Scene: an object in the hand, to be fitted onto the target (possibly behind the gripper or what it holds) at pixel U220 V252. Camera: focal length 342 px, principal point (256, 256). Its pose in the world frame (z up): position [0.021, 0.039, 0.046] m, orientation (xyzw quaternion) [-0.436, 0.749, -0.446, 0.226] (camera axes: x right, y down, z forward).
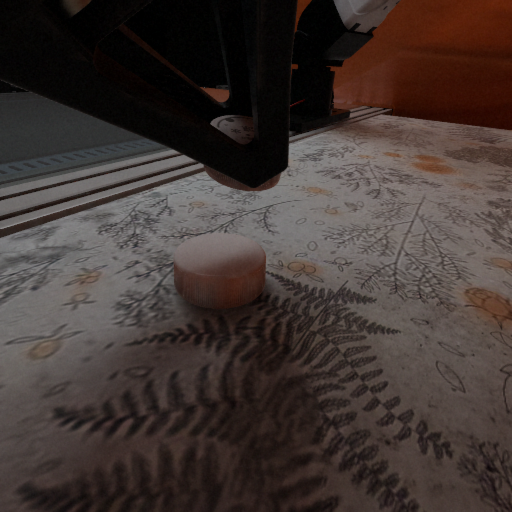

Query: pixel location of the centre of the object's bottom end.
(242, 169)
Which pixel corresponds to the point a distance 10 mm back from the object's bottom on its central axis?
(246, 145)
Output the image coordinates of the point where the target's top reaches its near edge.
(218, 277)
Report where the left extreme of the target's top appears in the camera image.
(173, 251)
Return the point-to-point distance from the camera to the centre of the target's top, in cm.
14.3 cm
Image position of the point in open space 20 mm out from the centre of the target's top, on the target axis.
(220, 207)
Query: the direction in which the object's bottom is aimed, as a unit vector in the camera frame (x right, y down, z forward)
[-0.20, 0.72, 0.66]
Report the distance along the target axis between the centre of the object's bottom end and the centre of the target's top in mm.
33.9 mm
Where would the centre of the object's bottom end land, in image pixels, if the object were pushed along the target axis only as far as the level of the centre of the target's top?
(239, 248)
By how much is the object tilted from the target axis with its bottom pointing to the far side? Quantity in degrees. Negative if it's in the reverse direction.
13
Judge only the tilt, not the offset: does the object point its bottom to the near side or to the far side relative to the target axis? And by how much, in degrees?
13° to the far side
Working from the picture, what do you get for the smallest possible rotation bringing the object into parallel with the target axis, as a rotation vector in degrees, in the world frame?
[-1, 15, 0]
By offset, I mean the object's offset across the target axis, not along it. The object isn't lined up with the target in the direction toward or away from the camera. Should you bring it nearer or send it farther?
Nearer
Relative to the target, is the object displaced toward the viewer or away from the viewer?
Away from the viewer
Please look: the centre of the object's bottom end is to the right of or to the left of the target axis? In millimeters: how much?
8.2 mm right
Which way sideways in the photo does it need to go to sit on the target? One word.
left
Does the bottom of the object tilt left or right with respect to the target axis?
Left
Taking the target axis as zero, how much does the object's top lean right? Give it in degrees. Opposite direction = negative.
8
